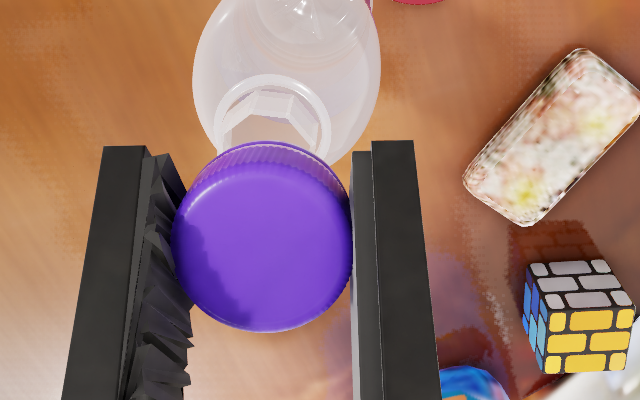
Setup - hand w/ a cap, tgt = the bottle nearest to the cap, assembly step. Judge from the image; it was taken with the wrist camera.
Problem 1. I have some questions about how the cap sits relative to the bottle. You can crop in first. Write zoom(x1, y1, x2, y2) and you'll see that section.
zoom(90, 30, 450, 390)
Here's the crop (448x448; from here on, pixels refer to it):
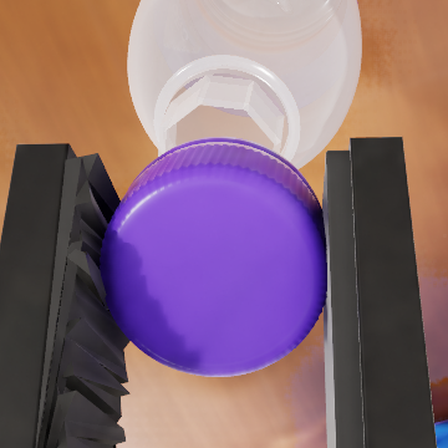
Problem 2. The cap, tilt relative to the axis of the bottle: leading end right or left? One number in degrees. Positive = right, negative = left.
-0.1
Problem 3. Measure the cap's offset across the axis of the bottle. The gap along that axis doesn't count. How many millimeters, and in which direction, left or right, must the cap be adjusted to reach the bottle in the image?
4 mm, left
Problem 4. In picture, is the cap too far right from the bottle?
Yes
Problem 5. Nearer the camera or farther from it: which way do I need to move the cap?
Farther from it.
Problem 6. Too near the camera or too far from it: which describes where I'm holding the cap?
Too near the camera.
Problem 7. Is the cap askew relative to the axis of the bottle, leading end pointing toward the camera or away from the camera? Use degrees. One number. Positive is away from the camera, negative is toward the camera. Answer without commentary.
9.7
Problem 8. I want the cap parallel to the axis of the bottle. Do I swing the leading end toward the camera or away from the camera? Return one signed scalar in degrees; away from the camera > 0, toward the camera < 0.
-9.7
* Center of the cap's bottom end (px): (223, 234)
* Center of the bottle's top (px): (218, 157)
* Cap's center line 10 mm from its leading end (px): (218, 260)
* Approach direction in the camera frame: [0.04, -0.48, 0.88]
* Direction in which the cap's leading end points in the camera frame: [-0.01, -0.33, 0.95]
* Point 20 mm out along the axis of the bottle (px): (205, 206)
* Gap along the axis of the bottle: 36 mm
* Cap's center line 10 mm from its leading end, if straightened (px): (215, 271)
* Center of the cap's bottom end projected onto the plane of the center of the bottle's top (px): (244, 137)
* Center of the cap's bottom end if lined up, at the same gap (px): (191, 257)
